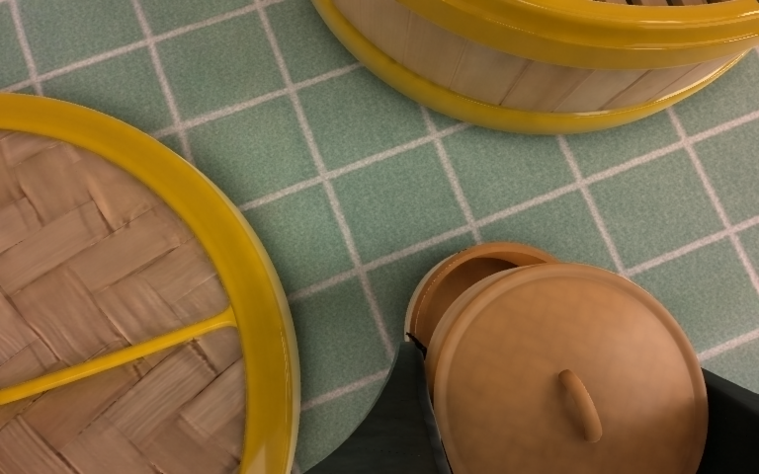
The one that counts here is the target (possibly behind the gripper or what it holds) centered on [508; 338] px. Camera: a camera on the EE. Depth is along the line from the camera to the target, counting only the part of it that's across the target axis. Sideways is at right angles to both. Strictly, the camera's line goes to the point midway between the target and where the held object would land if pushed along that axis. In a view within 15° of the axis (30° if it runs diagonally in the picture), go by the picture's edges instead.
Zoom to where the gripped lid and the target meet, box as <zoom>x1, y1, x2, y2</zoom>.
<zoom>300, 20, 750, 470</zoom>
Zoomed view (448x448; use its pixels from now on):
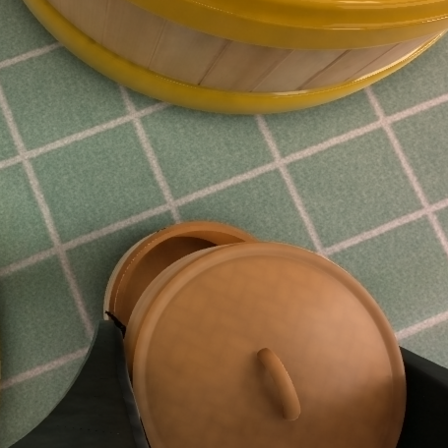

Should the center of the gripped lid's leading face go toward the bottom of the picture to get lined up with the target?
no

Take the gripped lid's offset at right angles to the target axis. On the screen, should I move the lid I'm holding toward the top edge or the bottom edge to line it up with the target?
top

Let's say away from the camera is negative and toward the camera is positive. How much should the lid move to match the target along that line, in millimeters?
+5 mm

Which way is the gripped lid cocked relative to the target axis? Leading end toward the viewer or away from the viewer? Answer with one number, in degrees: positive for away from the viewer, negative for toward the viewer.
0.7
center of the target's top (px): [207, 317]
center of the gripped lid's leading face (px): [238, 361]
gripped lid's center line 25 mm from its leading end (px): [285, 388]
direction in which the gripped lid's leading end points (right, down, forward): [0.00, 0.12, 0.99]
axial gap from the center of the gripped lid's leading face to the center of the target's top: 19 mm
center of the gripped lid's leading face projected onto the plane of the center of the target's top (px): [213, 347]
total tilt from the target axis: 0.9°
